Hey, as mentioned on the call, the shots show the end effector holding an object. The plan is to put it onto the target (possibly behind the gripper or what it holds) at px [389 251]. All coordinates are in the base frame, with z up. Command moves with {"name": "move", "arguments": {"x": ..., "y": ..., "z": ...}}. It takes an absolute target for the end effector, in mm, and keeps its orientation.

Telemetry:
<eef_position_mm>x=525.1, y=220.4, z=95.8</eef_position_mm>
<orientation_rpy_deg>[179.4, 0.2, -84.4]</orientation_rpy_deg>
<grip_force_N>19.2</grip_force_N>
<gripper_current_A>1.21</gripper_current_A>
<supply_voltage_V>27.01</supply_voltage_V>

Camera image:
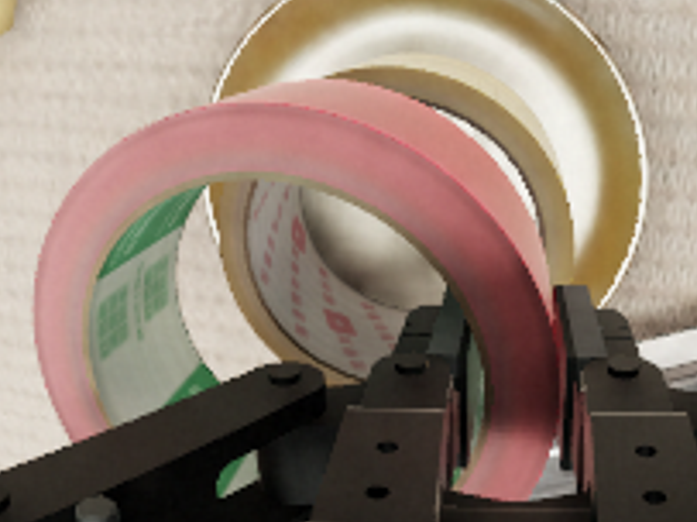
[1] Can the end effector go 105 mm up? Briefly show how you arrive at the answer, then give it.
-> Now at x=525.1, y=220.4, z=95.8
Move by x=0.0, y=0.0, z=105.0
x: 525.1 + 0.0 = 525.1
y: 220.4 + 0.0 = 220.4
z: 95.8 + 105.0 = 200.8
Final answer: {"name": "move", "arguments": {"x": 525.1, "y": 220.4, "z": 200.8}}

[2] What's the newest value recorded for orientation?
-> [179.4, 0.2, -84.4]
